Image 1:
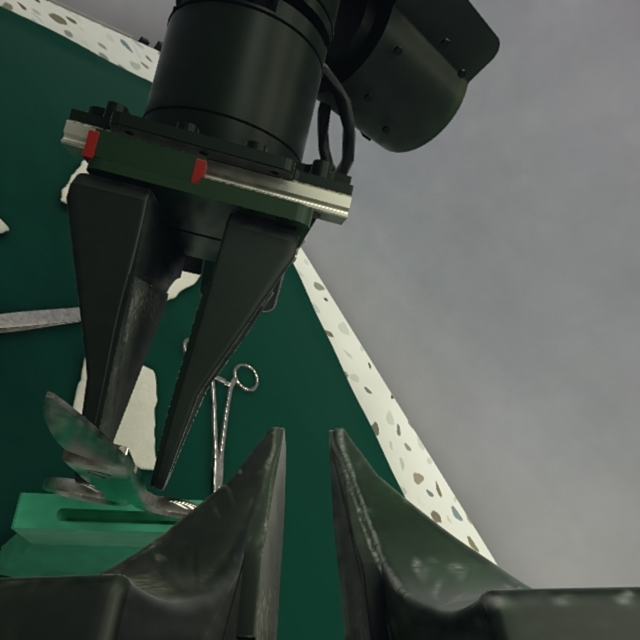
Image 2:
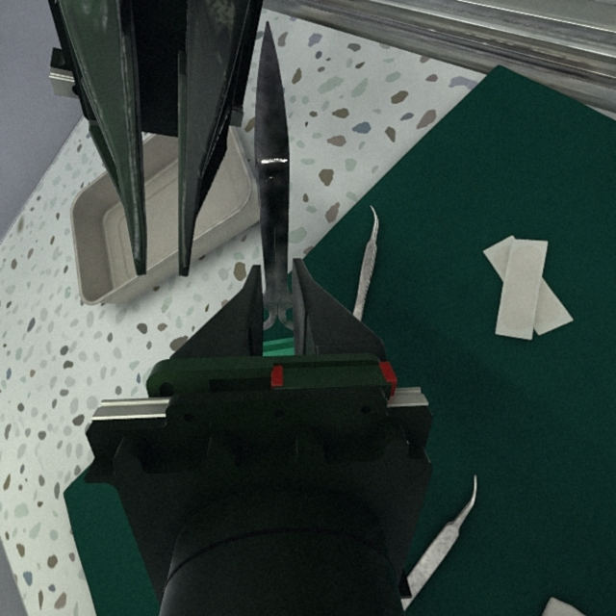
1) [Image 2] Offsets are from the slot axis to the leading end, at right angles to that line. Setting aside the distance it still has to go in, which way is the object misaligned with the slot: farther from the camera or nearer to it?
Nearer
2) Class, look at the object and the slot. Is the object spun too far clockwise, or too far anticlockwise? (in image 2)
clockwise
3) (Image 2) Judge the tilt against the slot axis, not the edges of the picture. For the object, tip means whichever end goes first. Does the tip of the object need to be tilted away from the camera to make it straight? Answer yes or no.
yes
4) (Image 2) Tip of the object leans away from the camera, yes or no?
No
